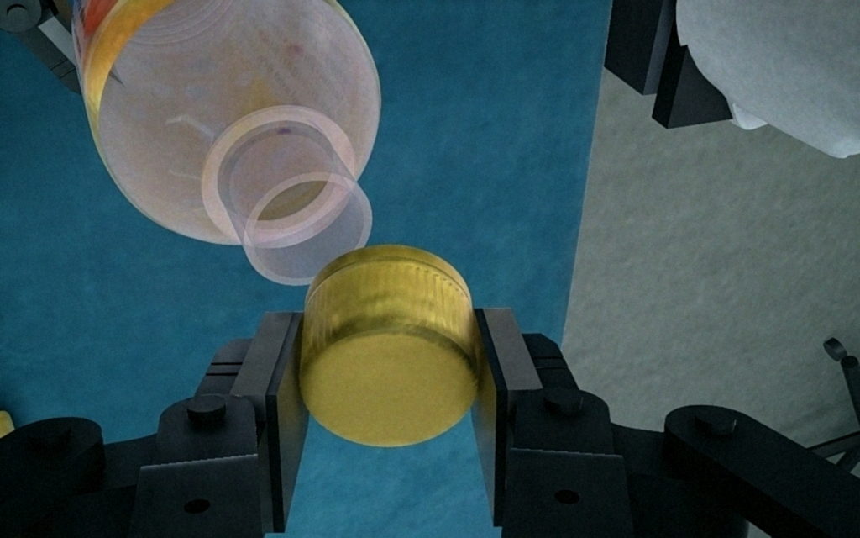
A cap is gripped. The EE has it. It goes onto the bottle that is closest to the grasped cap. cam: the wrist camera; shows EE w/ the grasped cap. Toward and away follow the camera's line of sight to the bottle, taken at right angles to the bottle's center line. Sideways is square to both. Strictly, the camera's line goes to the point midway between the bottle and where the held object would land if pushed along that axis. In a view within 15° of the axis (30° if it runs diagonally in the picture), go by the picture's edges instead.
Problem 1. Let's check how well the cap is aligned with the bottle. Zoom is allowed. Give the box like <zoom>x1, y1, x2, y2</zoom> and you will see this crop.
<zoom>190, 110, 510, 430</zoom>
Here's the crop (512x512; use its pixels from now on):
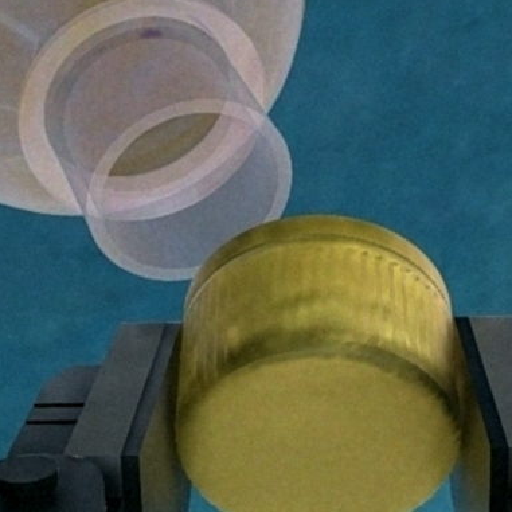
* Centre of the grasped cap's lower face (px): (318, 321)
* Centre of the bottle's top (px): (192, 193)
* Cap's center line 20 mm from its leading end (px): (319, 448)
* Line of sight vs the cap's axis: 41°
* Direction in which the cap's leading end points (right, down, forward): [-0.04, -0.62, 0.78]
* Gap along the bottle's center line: 18.2 mm
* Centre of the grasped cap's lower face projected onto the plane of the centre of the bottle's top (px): (266, 233)
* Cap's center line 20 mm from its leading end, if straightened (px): (385, 435)
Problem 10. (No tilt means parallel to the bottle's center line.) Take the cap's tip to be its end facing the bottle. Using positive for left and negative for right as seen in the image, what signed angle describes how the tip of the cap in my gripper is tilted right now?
-19°
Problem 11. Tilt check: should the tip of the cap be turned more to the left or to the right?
left
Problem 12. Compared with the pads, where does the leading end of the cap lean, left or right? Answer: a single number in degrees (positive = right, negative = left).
0
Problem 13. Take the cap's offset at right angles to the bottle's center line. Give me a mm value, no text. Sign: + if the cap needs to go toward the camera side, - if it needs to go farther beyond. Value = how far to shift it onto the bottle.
11.0
